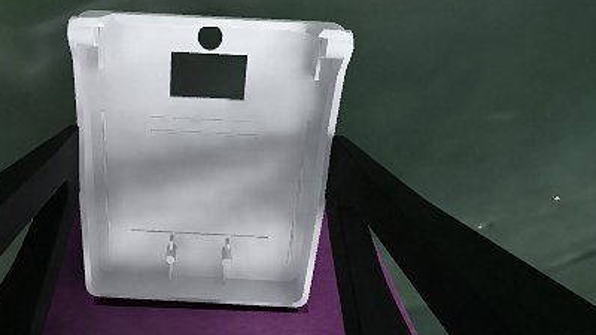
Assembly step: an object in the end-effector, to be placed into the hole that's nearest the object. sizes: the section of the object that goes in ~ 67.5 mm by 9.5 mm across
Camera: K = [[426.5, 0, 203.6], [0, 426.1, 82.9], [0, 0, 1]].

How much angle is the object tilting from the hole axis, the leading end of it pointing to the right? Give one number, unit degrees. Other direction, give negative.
0
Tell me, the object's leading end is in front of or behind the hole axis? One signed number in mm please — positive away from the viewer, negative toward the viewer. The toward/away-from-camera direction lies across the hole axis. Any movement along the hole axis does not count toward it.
0.8
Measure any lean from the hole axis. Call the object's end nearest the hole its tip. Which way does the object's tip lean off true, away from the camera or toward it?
Toward
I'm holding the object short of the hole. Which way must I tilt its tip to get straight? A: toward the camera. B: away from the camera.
B
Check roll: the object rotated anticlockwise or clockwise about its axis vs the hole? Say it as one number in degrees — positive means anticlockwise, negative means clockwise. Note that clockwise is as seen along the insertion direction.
-1
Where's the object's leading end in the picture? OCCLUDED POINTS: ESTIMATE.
(196, 290)
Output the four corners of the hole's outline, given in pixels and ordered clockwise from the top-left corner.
(93, 276), (302, 284), (309, 313), (85, 305)
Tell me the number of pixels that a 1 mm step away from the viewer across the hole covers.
2.8
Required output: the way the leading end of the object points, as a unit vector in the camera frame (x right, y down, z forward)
[-0.04, 0.93, 0.37]
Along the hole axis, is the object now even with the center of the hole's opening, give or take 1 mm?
yes
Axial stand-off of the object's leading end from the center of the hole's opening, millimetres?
0.9 mm
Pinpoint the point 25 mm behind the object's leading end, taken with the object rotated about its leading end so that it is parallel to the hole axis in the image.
(200, 230)
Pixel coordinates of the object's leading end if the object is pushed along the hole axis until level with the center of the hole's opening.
(196, 292)
